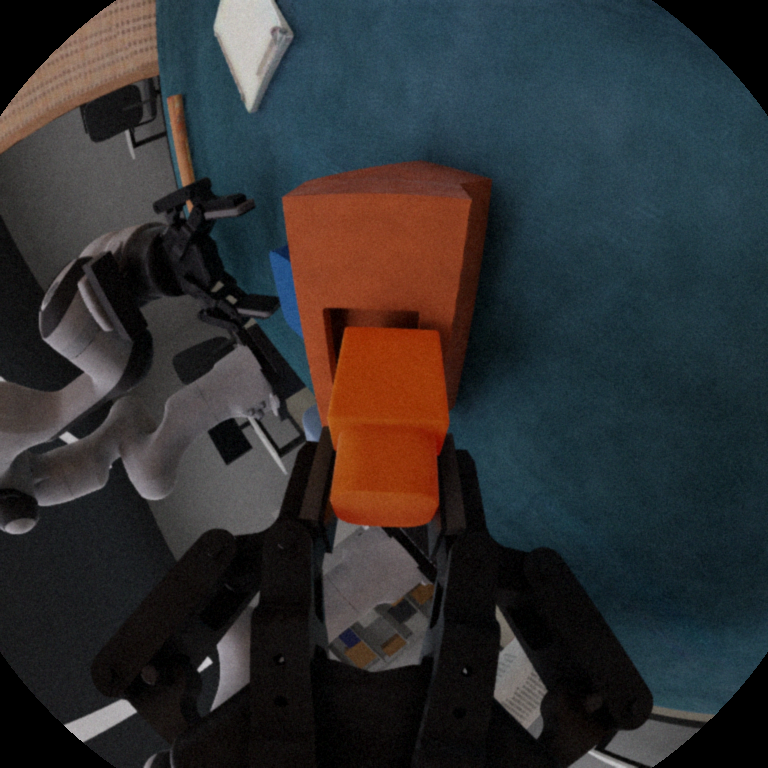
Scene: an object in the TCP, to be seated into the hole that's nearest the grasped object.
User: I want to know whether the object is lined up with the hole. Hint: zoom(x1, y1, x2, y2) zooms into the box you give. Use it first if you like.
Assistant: zoom(270, 230, 600, 560)
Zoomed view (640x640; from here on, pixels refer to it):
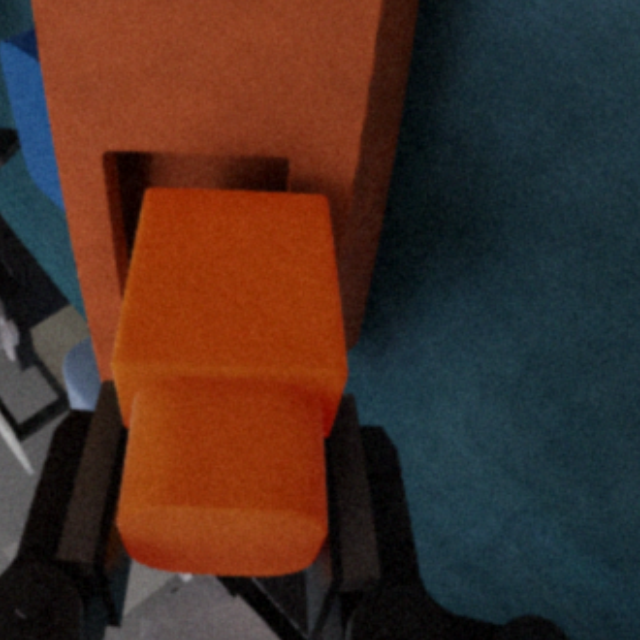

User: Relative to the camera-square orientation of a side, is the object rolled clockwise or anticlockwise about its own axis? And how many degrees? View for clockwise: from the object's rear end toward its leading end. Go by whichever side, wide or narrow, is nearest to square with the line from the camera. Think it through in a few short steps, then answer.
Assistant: Across its leading end, its midline runs from (154, 306) to (307, 312)
Square to the camera, that would run from (154, 306) to (308, 312)
So it's rolled about 0°
Answer: 0°

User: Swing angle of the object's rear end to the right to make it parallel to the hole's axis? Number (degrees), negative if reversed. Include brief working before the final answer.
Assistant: Leading end at (231, 309)
50 mm back along its center line: (221, 538)
If it were straight, that would be at (214, 533)
The difference has a component of 8.1 px to the right
At about 6.11 px/mm, that's 8.1 / 6.11 = 1.3 mm
Its rear end leans asin(1.3 / 50) = 1° that way, so its leading end points to the left
Answer: -1

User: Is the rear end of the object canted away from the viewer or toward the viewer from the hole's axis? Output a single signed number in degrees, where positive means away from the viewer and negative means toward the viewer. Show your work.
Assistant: If it were straight, the object would be seen about 47° from end-on
It's seen about 49° from end-on
Its rear end leans 49 - 47 = 2° away from the viewer, so its leading end points toward the viewer
Answer: 2

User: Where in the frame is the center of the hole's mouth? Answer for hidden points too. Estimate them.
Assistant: (198, 285)

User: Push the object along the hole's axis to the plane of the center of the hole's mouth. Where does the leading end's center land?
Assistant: (232, 294)
